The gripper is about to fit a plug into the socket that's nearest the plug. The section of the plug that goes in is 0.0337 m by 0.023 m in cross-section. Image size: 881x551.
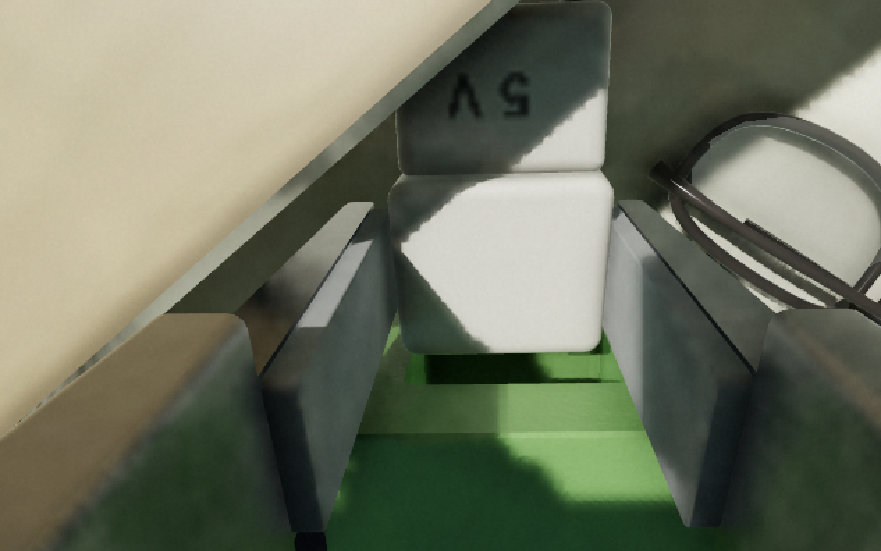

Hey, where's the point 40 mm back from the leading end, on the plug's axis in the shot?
[495, 96]

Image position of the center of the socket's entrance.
[514, 347]

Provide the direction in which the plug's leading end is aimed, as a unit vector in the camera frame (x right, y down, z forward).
[0.03, 0.91, 0.41]

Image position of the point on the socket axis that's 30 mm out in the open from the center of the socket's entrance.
[513, 181]

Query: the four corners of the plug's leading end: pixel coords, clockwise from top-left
[422, 296], [581, 294], [600, 356], [403, 359]

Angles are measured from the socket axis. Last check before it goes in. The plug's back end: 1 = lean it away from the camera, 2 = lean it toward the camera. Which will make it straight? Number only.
1

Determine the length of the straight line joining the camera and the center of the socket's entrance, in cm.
9.6 cm

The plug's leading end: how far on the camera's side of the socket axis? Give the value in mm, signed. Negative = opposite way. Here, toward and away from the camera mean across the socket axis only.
-2.9

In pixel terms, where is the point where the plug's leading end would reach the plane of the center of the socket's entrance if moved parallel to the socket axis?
[501, 340]

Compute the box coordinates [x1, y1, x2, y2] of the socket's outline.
[401, 318, 633, 384]

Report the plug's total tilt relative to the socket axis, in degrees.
7°
